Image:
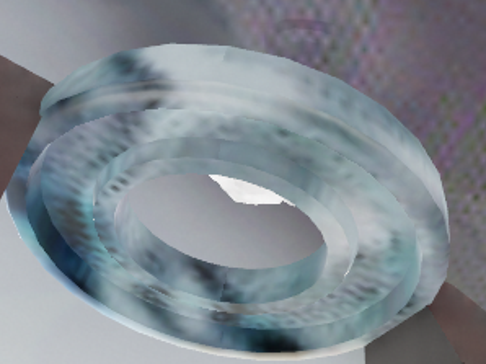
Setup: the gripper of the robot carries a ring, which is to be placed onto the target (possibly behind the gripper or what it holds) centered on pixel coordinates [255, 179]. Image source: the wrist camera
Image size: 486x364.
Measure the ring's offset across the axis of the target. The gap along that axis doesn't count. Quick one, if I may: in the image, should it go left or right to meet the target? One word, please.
right

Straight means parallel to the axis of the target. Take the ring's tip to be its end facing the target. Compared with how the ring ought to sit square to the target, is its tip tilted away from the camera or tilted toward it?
Toward it
